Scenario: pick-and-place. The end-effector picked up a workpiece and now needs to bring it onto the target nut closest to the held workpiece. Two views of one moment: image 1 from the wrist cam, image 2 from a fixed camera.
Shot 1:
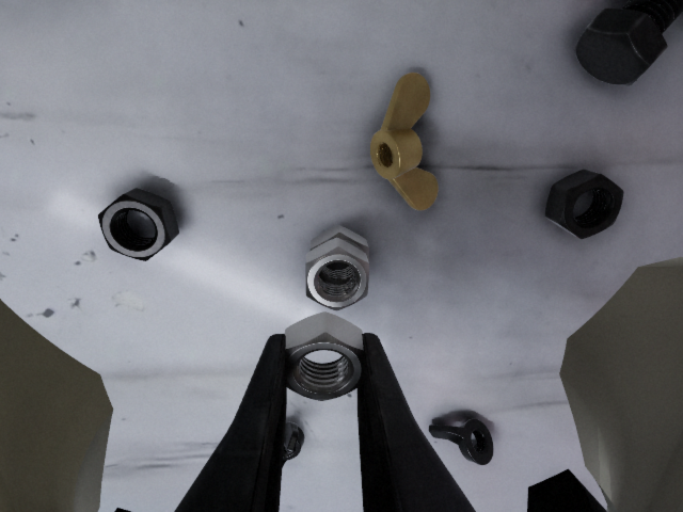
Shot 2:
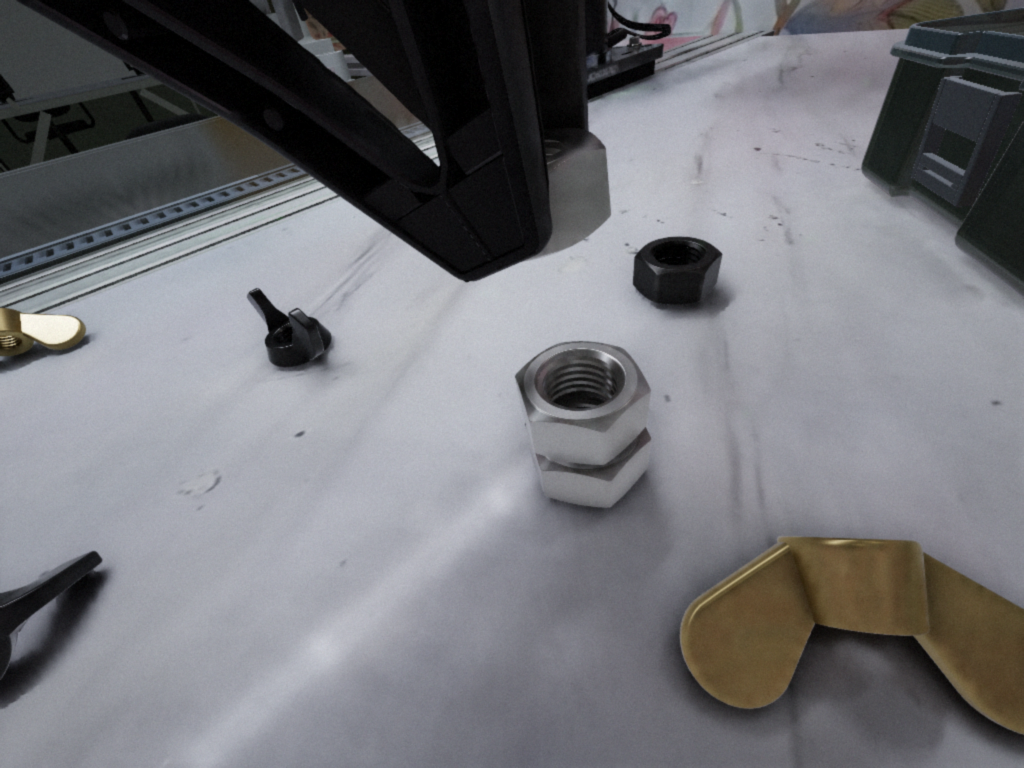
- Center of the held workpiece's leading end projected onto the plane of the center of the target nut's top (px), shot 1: (322, 301)
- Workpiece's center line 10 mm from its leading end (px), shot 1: (323, 366)
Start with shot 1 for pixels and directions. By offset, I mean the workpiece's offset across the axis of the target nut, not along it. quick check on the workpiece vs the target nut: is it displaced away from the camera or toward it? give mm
away from the camera, 8.1 mm
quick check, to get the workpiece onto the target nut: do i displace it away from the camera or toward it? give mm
toward the camera, 8.1 mm
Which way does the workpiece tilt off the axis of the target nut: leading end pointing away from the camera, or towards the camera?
Towards
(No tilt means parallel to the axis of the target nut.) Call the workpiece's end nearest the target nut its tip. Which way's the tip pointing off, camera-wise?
Toward the camera.
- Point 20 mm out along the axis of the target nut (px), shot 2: (576, 285)
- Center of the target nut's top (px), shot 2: (580, 376)
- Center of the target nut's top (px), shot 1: (337, 281)
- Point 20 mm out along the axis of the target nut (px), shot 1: (340, 309)
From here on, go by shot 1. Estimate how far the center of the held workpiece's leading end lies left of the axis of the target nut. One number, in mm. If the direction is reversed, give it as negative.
+6.1
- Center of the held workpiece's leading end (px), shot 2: (530, 231)
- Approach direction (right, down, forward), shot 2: [0.14, 0.72, 0.68]
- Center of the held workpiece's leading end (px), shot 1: (323, 343)
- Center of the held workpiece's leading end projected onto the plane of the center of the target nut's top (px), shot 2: (544, 354)
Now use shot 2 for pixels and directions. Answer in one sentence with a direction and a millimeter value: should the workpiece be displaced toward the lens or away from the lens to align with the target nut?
It should be displaced 7.7 mm toward the lens.
